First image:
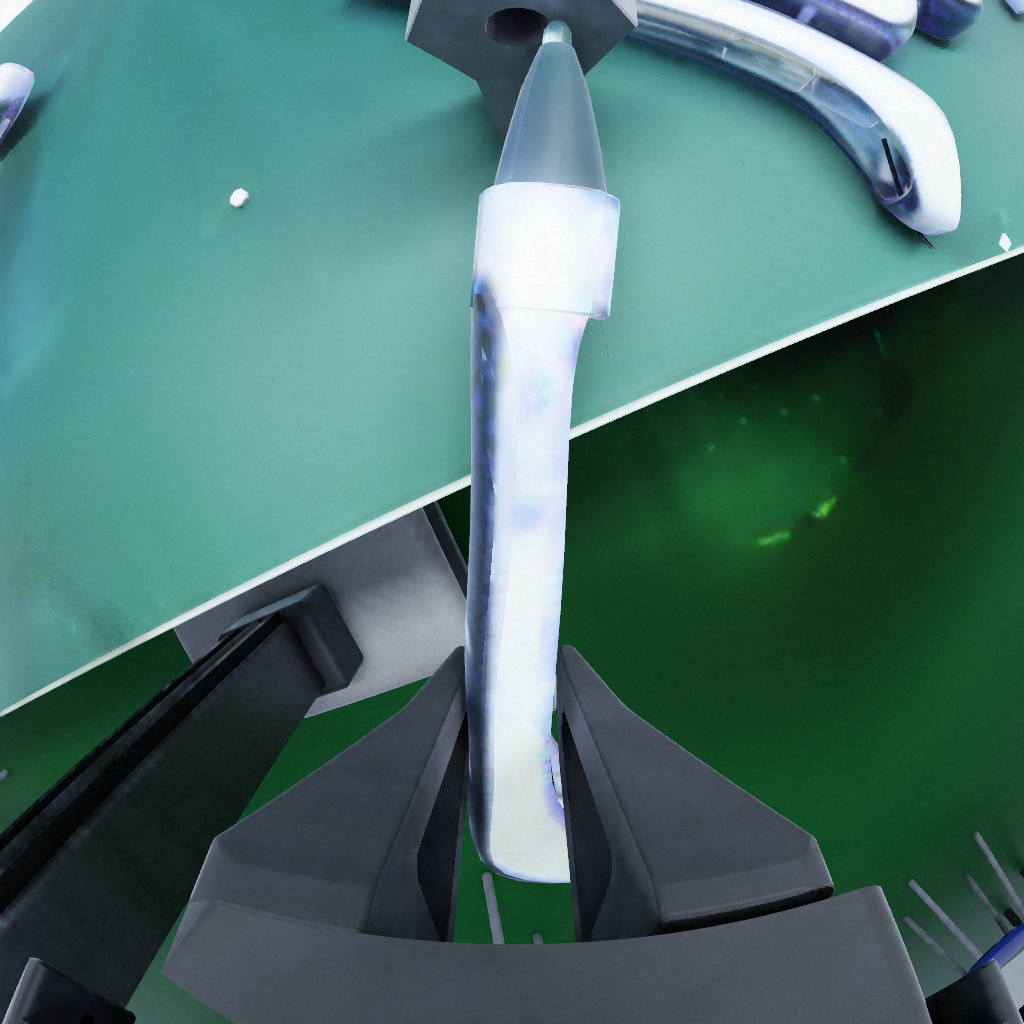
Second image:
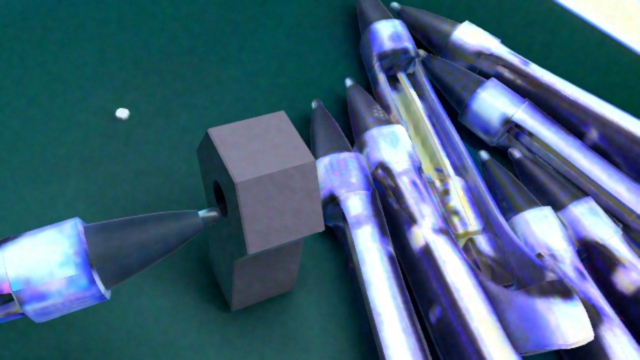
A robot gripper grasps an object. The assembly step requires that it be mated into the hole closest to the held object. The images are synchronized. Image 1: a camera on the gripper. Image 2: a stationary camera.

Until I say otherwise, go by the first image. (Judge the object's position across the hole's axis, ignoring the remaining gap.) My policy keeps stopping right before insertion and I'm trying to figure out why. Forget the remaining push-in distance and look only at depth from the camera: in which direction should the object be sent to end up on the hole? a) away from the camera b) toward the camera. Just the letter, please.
a

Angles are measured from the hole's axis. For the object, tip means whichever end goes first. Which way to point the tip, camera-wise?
Away from the camera.

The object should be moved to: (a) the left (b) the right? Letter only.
a

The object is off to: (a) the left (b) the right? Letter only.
b

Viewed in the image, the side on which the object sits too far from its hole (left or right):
Right
